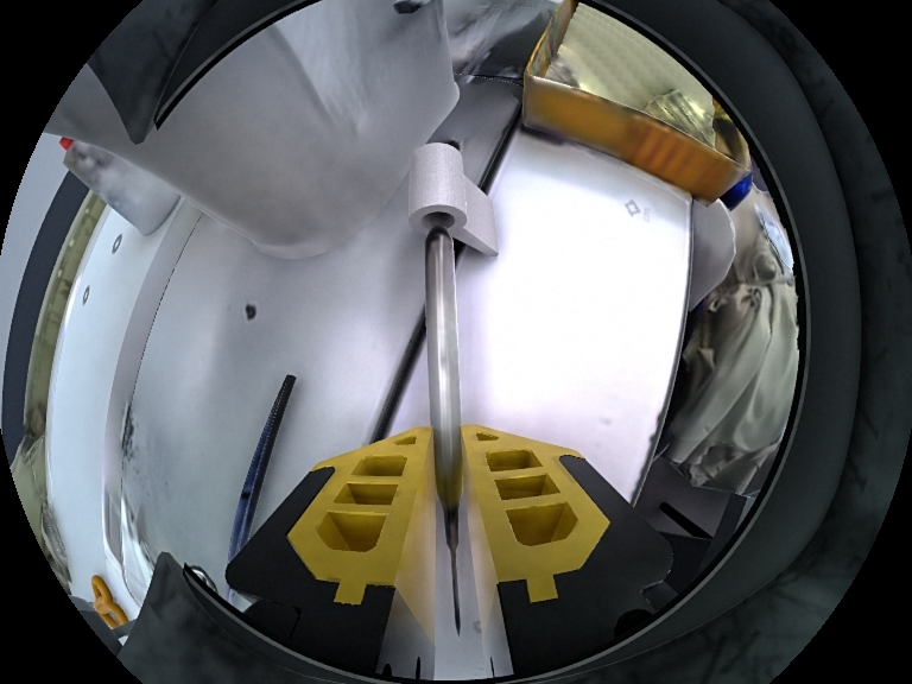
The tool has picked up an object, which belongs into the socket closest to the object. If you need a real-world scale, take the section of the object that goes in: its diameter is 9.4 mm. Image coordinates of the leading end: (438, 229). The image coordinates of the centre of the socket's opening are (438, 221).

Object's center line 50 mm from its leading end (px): (444, 382)
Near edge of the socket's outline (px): (437, 211)
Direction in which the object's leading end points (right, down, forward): [-0.05, -0.99, 0.12]
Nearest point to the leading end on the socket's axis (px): (438, 229)
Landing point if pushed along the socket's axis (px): (437, 221)

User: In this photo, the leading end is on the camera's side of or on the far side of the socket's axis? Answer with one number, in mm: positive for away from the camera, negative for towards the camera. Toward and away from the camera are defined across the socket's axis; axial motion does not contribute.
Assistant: 0.0

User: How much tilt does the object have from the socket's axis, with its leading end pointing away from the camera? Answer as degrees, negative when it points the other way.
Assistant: -4.1

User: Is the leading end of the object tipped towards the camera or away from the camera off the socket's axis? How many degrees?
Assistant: Towards, 4.1°
